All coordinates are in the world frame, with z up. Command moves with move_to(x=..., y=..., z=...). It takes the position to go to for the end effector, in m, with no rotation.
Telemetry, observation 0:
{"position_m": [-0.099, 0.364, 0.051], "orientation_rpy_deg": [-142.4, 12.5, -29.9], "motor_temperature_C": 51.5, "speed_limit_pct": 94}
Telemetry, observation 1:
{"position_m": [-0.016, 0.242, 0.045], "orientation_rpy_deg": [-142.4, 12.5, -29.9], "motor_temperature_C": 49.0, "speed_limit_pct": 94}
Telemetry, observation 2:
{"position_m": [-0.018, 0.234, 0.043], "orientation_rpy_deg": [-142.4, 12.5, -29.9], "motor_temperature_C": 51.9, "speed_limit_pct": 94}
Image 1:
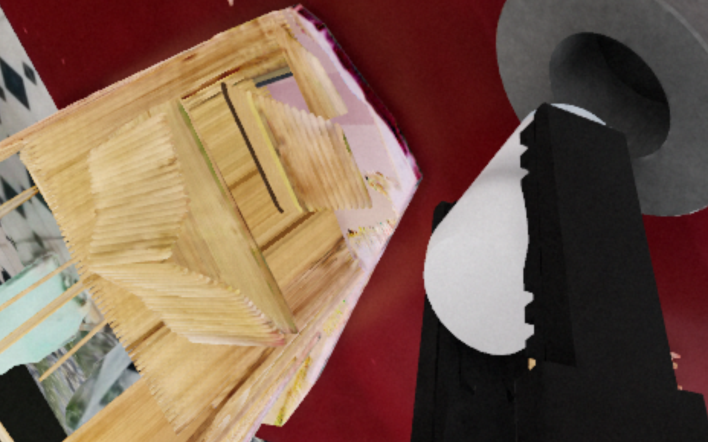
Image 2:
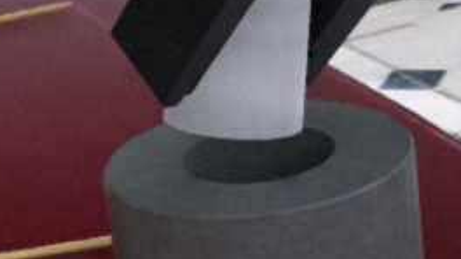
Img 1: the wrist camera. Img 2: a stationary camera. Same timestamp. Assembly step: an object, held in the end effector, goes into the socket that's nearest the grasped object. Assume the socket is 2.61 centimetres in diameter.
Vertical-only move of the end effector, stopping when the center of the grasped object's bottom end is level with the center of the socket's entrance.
move_to(x=-0.018, y=0.234, z=0.034)
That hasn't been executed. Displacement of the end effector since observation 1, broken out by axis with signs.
[-0.002, -0.008, -0.002]
